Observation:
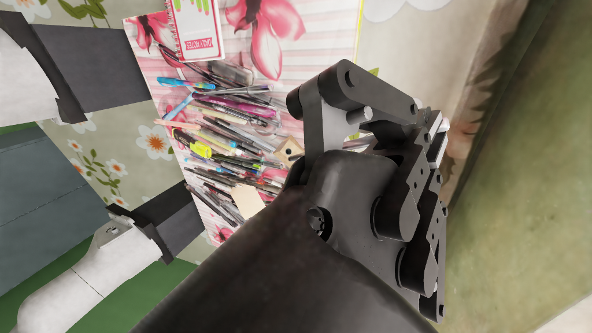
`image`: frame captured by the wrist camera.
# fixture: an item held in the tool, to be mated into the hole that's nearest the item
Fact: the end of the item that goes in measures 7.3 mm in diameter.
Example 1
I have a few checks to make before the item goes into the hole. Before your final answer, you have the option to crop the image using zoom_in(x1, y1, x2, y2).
zoom_in(230, 100, 330, 200)
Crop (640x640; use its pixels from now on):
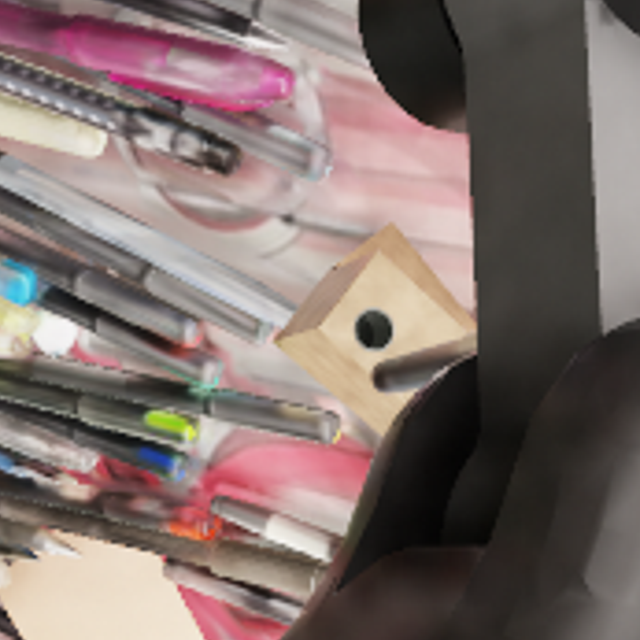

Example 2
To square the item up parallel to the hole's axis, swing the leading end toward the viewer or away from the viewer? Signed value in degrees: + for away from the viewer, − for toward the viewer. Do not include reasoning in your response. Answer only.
21

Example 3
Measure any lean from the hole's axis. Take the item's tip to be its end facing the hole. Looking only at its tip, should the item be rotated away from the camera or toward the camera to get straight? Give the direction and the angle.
Away from the camera, 21°

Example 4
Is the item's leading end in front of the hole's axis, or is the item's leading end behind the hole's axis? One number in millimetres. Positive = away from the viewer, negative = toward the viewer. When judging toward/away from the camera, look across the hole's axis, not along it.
-5.4

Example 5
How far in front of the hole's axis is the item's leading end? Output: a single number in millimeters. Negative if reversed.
5.4

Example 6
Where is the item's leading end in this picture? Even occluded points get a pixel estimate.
[380, 378]

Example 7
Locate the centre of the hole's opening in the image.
[374, 329]

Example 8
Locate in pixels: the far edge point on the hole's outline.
[392, 326]

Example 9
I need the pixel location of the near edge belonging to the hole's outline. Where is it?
[356, 333]

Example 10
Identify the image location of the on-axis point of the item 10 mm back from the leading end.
[415, 370]

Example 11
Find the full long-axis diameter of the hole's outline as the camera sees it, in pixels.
39 px

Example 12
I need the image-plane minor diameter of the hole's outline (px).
36 px

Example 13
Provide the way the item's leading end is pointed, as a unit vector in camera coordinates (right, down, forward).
[-0.68, 0.12, 0.72]

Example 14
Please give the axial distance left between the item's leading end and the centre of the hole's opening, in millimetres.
11.1 mm

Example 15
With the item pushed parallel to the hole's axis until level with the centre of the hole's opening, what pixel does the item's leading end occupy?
[360, 382]

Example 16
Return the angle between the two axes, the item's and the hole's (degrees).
21°
